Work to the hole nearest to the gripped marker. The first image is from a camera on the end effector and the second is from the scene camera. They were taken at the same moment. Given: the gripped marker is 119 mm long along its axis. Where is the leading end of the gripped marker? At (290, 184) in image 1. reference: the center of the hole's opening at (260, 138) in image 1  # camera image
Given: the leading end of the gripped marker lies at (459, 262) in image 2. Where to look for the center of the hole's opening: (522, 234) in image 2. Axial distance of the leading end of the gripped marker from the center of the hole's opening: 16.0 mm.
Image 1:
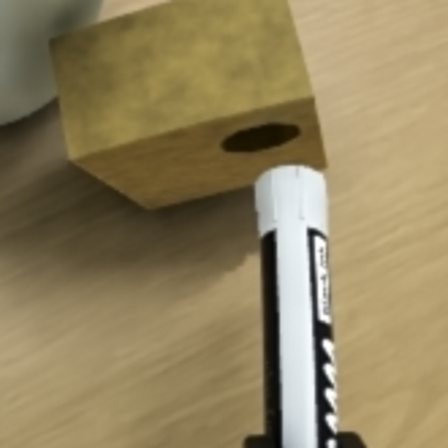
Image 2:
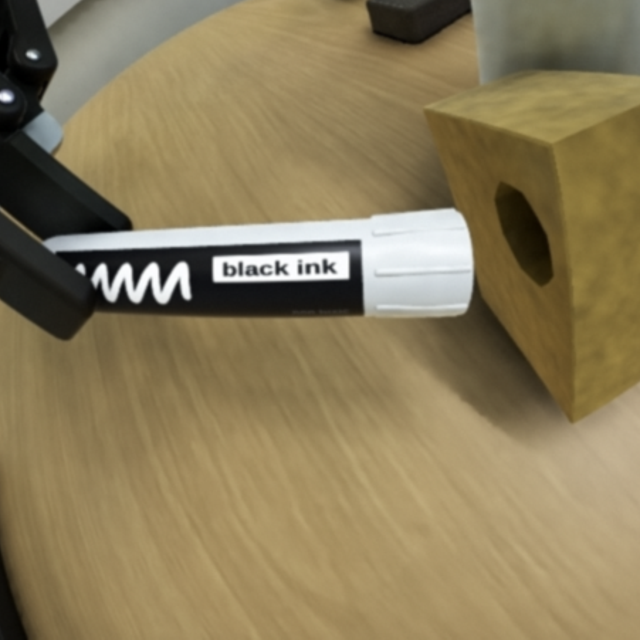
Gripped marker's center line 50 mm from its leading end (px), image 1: (298, 358)
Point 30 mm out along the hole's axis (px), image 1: (283, 240)
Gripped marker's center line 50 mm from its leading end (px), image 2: (196, 272)
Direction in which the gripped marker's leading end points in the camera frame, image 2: [1.00, -0.04, -0.07]
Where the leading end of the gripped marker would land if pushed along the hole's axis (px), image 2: (532, 228)
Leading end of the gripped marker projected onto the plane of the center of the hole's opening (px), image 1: (277, 130)
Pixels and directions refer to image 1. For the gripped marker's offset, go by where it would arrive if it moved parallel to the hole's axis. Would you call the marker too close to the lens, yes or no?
Yes
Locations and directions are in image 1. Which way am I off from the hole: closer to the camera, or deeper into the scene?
Closer to the camera.
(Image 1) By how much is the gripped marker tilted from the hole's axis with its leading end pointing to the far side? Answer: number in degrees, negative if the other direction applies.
19
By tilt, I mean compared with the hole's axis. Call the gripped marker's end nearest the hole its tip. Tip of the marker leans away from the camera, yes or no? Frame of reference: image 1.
Yes
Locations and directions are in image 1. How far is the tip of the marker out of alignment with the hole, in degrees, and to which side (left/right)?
8 degrees, right
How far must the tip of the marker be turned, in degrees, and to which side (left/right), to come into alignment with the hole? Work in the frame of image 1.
8 degrees, left
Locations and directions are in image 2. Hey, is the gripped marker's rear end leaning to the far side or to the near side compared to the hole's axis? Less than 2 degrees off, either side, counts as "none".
Near side
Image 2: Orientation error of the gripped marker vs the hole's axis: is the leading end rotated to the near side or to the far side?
Far side
